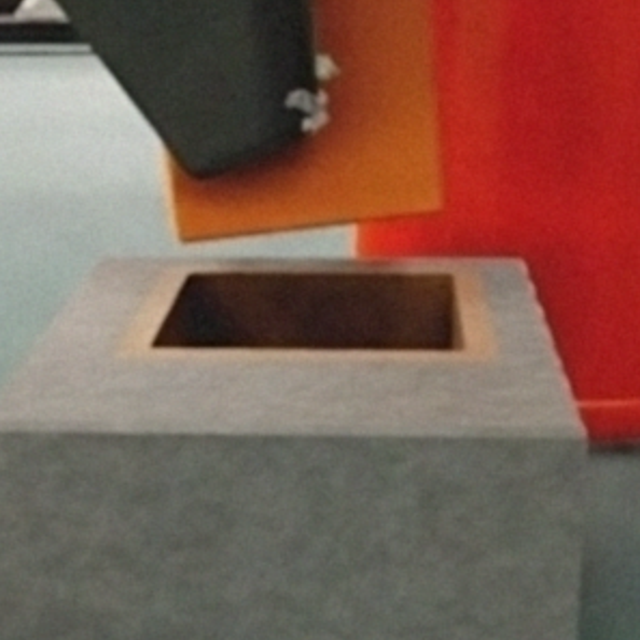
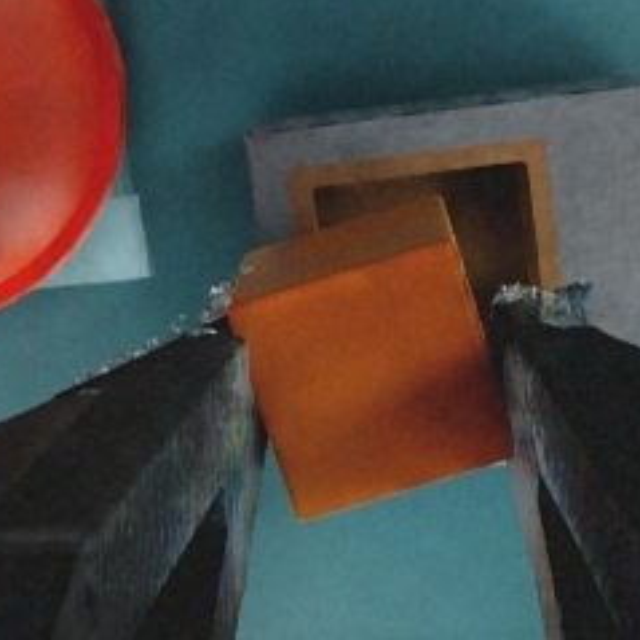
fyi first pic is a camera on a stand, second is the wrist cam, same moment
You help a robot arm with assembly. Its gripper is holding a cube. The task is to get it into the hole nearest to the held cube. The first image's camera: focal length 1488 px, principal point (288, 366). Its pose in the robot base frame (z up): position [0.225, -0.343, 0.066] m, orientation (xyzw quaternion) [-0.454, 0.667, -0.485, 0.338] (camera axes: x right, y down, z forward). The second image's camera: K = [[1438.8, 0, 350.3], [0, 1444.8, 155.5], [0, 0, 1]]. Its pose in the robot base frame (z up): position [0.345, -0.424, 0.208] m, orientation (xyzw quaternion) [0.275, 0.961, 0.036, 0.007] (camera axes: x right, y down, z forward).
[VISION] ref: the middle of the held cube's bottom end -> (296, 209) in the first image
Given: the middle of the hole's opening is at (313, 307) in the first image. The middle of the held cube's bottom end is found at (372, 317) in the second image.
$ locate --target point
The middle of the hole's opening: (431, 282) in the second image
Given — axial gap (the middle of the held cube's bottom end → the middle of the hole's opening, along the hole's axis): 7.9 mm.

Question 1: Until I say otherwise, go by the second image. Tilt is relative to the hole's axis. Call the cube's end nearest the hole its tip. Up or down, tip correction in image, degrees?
Down 5°
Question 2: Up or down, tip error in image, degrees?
Up 5°
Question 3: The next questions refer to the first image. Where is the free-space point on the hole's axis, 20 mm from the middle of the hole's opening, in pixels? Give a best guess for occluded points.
(312, 94)
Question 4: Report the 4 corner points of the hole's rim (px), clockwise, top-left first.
(188, 272), (453, 273), (467, 351), (147, 349)
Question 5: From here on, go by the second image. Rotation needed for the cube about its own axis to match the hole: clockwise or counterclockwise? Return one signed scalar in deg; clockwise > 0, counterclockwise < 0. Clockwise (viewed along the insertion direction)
+10
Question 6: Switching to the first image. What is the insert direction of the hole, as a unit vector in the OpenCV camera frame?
[0.01, 0.95, 0.30]
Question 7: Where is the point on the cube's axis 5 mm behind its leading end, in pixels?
(292, 158)
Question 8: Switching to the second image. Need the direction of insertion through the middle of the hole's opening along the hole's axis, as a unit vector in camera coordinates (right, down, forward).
[-0.01, -0.07, 1.00]
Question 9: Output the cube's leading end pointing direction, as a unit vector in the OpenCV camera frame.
[0.01, -0.16, 0.99]
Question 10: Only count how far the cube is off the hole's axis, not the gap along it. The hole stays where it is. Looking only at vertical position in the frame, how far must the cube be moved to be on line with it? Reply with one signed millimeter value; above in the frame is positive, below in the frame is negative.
+3.0 mm
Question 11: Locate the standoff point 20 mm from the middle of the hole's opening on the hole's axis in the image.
(442, 311)
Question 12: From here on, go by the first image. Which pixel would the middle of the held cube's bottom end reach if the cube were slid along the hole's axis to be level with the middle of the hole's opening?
(297, 286)
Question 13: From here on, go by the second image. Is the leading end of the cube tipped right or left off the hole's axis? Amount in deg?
1 degree right
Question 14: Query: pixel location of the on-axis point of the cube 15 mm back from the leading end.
(373, 355)
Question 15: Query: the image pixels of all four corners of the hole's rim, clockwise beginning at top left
(308, 188), (527, 160), (552, 376), (336, 403)
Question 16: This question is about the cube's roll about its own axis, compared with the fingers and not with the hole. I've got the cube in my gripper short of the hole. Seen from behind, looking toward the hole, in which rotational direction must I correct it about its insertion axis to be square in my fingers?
Clockwise
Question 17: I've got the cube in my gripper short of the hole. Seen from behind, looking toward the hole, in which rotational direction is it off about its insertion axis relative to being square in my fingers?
Counter-clockwise
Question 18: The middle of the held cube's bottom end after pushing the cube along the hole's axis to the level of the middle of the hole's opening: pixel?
(371, 306)
